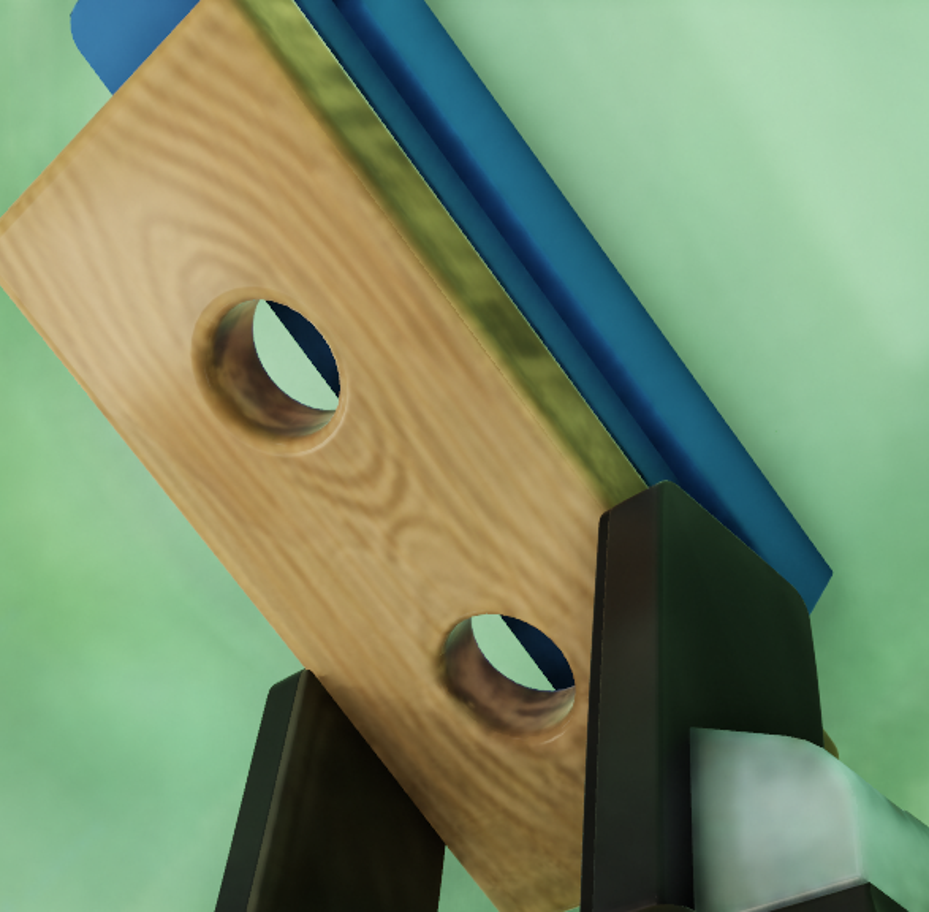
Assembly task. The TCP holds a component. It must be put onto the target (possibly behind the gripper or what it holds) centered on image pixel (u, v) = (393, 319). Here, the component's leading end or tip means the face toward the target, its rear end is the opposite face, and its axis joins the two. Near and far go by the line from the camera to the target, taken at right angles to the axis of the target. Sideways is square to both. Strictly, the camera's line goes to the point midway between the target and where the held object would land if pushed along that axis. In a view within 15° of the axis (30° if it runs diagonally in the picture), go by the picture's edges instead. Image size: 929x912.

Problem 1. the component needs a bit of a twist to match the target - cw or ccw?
ccw

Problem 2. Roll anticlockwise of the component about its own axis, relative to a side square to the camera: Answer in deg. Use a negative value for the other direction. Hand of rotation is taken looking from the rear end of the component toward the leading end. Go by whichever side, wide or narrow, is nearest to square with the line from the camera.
-11

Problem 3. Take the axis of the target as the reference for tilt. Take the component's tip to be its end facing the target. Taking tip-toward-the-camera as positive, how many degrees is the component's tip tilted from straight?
-8 degrees

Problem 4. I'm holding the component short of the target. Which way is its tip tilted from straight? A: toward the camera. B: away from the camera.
B

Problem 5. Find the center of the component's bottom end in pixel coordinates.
[425, 483]

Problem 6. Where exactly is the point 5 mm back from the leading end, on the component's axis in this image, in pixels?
[404, 505]

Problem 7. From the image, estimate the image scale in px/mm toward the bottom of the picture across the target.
10.1

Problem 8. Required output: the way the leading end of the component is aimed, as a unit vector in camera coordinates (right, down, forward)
[0.35, -0.40, 0.84]

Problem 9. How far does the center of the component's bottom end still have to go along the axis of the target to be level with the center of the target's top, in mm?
5.9 mm

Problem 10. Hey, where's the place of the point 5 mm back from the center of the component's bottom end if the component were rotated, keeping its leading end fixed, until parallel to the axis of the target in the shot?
[398, 506]

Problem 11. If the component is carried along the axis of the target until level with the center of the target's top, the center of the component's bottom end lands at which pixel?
[456, 457]

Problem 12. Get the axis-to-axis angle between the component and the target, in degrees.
9°
